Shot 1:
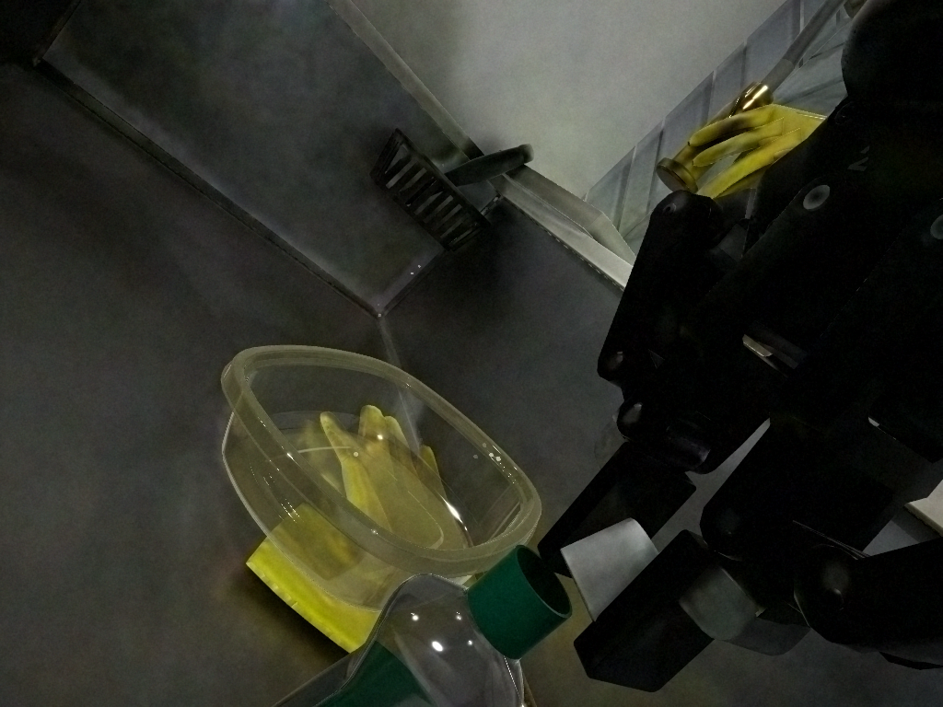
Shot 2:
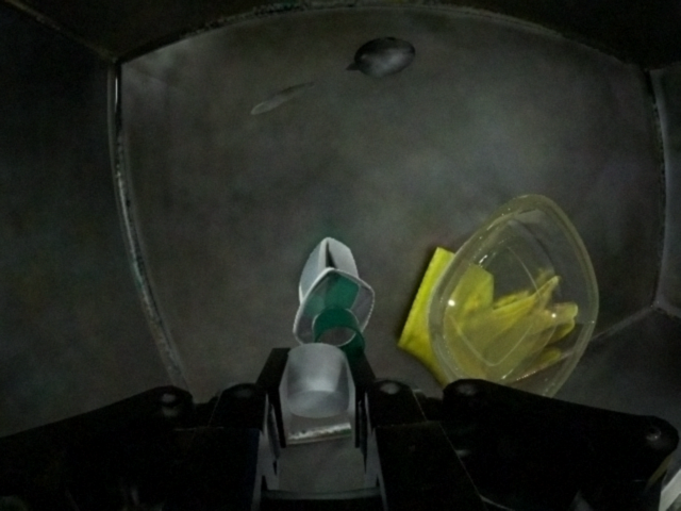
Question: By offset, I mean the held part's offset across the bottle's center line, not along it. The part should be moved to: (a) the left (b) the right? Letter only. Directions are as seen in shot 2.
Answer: b
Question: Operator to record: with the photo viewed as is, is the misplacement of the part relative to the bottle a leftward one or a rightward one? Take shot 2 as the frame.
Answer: Leftward
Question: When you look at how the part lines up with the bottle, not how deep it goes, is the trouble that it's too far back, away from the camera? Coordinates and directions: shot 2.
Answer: Yes
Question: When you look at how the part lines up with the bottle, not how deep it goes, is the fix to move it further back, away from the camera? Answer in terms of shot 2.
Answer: No
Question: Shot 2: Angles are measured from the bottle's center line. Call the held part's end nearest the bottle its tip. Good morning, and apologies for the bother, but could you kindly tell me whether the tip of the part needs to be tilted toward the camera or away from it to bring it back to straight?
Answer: Away
